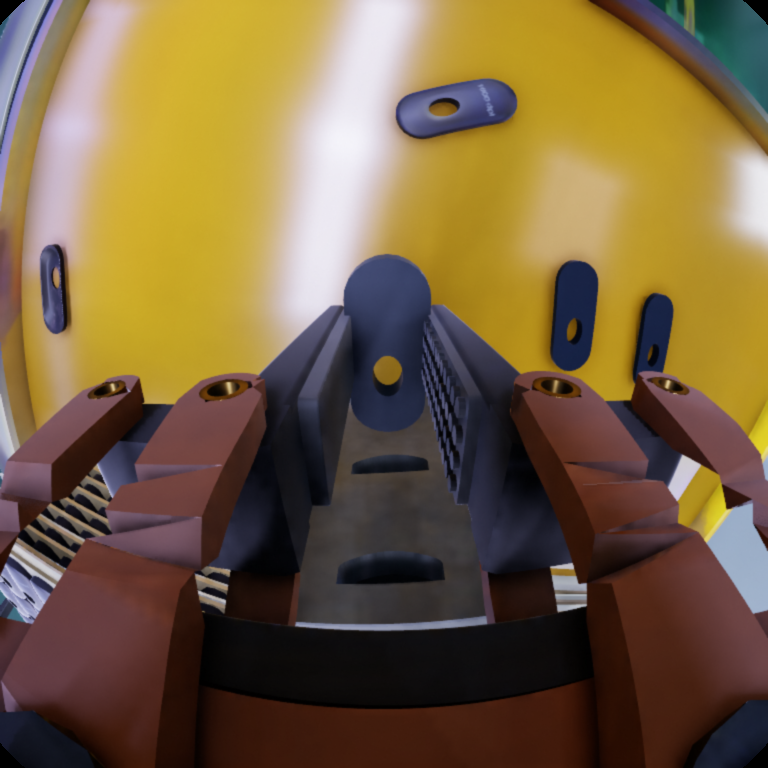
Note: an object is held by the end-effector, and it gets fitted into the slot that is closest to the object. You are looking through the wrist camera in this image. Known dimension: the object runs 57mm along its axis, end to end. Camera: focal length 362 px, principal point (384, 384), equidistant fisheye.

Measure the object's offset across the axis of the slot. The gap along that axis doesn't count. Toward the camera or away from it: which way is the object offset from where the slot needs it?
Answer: Toward
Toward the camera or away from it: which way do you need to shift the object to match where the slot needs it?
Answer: Away
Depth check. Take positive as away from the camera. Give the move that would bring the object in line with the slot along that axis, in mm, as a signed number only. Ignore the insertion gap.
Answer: +1.8
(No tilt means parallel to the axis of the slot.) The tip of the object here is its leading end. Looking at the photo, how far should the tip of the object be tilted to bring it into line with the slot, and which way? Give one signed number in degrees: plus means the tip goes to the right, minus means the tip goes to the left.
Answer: 3°
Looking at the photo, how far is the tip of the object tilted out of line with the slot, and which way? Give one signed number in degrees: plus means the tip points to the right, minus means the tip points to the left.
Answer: -3°
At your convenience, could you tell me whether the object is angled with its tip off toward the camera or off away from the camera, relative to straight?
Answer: Away
